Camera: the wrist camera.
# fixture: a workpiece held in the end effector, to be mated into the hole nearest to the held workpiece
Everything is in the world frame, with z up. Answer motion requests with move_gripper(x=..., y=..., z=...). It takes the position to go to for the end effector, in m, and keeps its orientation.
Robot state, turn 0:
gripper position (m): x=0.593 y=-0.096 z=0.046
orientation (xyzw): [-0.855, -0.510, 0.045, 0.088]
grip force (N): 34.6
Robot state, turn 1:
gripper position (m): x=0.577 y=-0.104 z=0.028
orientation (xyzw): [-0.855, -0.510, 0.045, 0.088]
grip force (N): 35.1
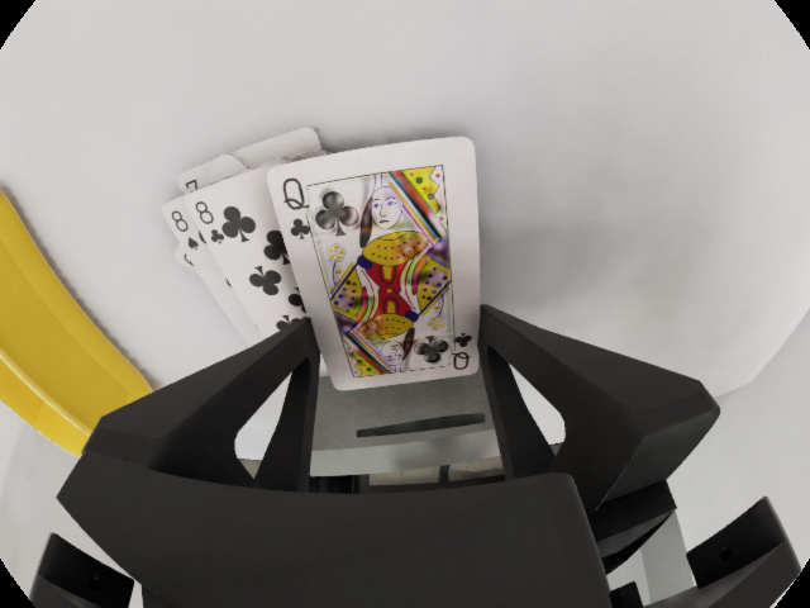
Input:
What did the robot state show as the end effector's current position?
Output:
x=0.577 y=-0.104 z=0.028
